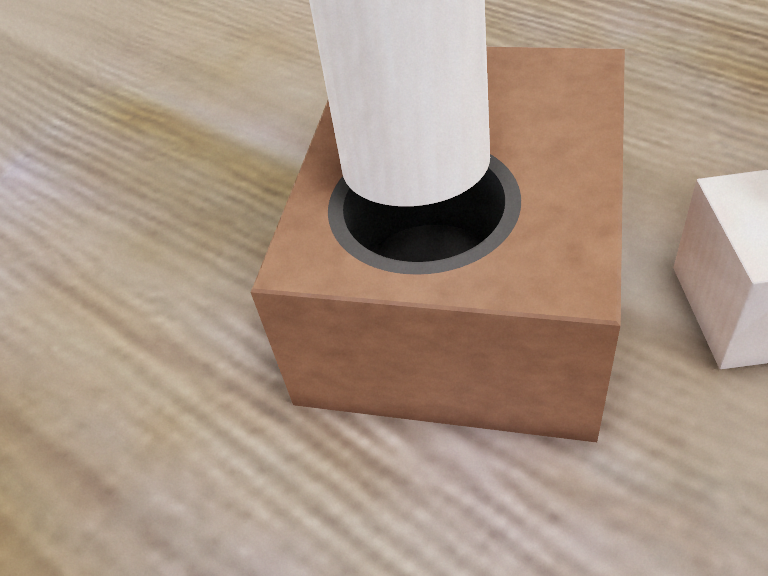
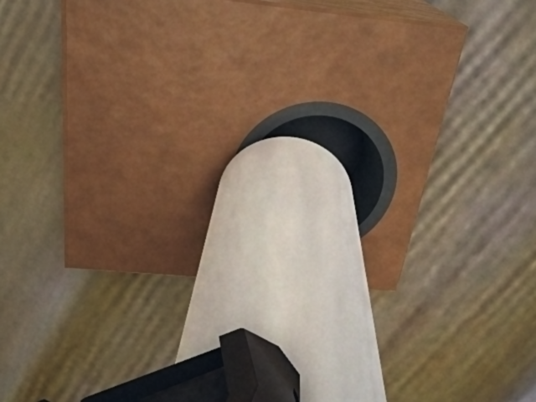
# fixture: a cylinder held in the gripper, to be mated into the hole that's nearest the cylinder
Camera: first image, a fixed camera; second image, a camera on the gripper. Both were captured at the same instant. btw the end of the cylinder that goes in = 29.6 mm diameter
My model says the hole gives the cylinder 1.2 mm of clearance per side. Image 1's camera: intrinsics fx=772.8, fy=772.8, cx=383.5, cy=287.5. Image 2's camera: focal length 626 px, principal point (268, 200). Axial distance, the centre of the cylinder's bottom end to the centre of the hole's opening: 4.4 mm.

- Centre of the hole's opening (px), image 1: (423, 201)
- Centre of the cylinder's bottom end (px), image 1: (415, 161)
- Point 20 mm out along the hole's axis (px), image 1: (415, 120)
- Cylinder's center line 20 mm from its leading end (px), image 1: (405, 70)
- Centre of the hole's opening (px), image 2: (313, 182)
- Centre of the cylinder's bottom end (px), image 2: (284, 198)
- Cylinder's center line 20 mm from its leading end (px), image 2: (283, 247)
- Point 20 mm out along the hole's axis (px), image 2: (327, 226)
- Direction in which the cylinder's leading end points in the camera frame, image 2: [0.04, -0.47, 0.88]
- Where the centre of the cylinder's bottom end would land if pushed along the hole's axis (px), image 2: (283, 189)
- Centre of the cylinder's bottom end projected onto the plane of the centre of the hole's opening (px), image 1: (417, 178)

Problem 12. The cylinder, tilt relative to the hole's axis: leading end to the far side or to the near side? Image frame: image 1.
Near side

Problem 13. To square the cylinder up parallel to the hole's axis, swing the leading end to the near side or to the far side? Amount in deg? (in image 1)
7 degrees to the far side

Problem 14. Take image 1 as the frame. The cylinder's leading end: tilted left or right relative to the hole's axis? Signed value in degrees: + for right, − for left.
0

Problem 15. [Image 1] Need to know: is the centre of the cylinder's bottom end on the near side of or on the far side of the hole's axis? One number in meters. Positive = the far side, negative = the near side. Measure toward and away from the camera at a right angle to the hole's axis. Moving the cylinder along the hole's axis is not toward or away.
0.0071

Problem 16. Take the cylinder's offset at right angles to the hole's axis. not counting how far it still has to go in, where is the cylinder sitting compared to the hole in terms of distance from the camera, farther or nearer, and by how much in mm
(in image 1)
farther, 7.1 mm
